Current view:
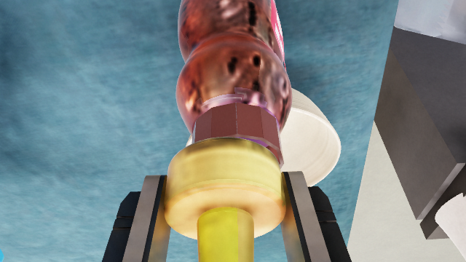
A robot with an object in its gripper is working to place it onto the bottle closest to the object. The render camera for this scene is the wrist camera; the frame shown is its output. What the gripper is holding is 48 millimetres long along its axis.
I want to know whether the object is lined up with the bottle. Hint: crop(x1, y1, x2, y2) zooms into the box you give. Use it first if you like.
crop(120, 42, 340, 262)
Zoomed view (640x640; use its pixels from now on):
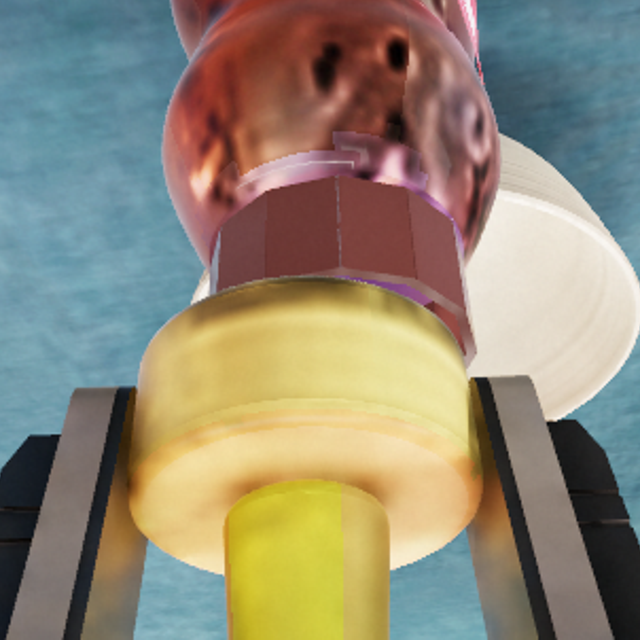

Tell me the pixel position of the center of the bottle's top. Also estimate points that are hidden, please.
(340, 356)

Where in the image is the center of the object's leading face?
(303, 374)

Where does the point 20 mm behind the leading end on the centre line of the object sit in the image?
(306, 519)

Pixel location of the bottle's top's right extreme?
(475, 352)

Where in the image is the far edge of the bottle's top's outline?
(341, 427)

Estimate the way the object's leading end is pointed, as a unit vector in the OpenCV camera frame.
[-0.04, -0.74, 0.67]

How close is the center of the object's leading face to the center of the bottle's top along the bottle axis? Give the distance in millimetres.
2.6 mm

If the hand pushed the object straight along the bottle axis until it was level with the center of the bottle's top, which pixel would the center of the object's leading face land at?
(302, 357)

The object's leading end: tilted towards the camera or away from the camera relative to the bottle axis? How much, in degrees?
1° away

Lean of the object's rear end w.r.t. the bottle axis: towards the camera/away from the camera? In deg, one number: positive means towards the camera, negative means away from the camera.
1

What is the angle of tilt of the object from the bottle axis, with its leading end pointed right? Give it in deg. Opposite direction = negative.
0

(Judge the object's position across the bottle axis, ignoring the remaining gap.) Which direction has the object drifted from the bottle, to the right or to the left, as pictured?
It has drifted to the left.

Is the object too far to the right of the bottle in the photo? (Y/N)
N
